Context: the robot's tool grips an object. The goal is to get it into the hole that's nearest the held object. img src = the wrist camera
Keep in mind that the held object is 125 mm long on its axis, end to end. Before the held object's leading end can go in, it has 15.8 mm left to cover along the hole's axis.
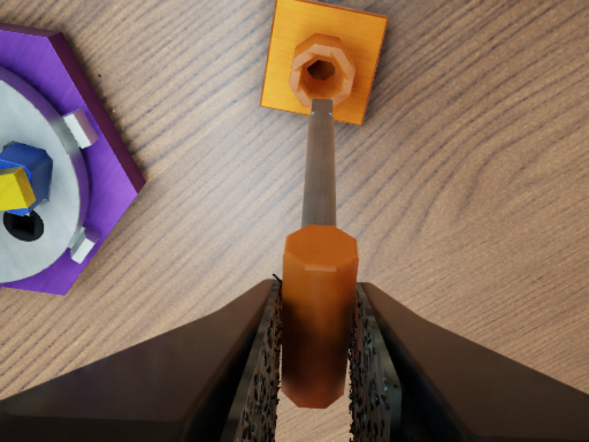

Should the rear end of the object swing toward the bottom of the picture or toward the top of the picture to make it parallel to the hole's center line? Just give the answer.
up

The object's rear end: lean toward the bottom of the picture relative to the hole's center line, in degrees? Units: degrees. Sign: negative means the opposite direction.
6

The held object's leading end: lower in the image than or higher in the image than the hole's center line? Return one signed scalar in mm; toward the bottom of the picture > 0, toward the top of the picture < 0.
7.2

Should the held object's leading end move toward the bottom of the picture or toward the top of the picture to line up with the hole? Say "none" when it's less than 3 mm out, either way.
up

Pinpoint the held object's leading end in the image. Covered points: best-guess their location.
(321, 105)

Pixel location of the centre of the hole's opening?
(321, 78)

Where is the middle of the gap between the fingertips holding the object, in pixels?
(316, 305)

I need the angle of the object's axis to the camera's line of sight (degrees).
22

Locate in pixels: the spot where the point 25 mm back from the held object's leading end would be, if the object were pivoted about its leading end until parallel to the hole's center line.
(321, 125)

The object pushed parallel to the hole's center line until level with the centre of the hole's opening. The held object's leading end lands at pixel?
(321, 95)

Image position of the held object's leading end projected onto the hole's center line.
(321, 87)
